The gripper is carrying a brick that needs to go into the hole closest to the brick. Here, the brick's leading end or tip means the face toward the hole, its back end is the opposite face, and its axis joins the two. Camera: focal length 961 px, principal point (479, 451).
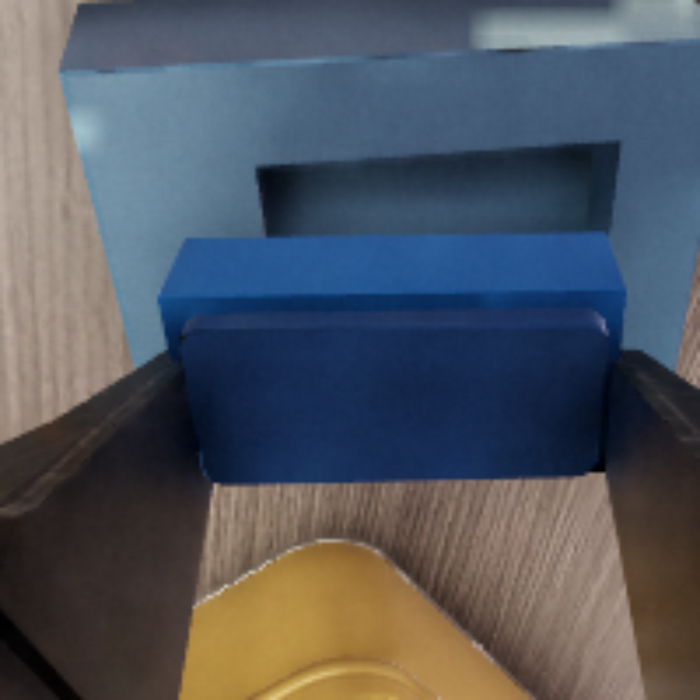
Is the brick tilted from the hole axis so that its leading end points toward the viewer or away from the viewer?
away
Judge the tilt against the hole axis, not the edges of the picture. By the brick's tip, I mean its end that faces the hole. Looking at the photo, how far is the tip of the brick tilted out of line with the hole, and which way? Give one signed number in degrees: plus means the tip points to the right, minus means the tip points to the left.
9°
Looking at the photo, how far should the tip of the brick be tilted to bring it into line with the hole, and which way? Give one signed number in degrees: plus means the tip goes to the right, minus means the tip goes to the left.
-9°
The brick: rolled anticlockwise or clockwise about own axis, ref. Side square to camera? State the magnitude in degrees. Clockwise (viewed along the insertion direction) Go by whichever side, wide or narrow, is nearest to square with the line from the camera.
5° anticlockwise
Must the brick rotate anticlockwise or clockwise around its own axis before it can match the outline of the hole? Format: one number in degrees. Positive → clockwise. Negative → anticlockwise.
0
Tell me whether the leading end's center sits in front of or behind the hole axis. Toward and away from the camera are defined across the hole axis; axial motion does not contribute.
in front
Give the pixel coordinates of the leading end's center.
(401, 327)
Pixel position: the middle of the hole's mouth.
(444, 238)
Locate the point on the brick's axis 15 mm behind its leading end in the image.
(399, 376)
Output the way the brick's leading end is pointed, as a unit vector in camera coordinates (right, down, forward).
[-0.04, -0.59, 0.80]
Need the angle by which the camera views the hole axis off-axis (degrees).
30
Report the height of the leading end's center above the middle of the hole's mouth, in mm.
29
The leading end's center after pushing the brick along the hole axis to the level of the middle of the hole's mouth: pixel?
(376, 241)
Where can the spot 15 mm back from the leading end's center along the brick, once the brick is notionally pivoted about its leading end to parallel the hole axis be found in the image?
(417, 381)
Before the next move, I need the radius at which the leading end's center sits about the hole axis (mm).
13
